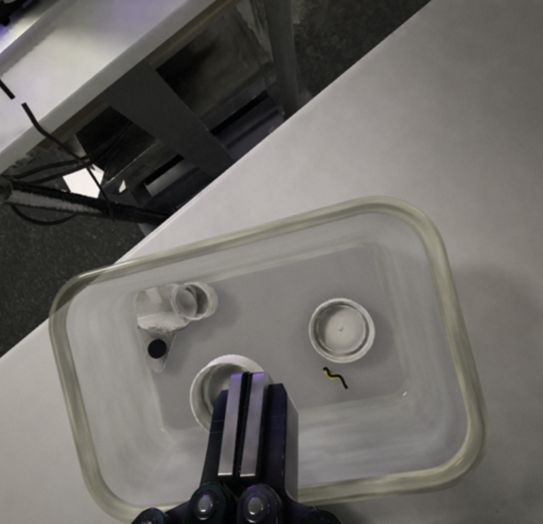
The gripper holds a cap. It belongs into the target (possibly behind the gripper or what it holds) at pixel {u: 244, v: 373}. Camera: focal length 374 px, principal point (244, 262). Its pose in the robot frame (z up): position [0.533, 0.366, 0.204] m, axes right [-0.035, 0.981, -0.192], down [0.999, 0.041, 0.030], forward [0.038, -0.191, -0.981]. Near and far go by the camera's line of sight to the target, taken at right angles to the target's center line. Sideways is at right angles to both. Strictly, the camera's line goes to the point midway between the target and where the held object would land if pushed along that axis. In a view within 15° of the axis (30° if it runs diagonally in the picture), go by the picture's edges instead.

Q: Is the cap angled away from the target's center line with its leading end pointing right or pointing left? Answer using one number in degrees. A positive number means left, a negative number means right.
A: -1

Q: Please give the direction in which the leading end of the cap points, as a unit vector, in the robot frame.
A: [-0.04, 0.04, -1.00]

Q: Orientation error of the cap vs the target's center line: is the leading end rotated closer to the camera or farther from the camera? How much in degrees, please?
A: Closer, 3 degrees

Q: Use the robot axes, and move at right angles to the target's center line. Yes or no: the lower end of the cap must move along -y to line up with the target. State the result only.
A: No

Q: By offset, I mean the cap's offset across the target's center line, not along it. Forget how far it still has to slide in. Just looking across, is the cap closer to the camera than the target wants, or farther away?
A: farther away

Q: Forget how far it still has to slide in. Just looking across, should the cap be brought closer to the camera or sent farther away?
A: closer

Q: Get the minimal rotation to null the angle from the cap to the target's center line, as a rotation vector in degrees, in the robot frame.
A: [-2, -2, 0]

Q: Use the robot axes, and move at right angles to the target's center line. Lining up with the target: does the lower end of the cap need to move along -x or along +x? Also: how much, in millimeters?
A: -x, 7 mm

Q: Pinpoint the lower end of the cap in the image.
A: (235, 391)

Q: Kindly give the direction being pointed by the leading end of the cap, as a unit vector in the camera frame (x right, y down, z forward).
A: [0.23, -0.07, 0.97]

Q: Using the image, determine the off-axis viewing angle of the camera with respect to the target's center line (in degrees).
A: 21 degrees

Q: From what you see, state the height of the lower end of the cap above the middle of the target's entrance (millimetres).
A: 3 mm

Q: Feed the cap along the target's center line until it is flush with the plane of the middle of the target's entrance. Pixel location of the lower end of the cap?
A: (236, 389)
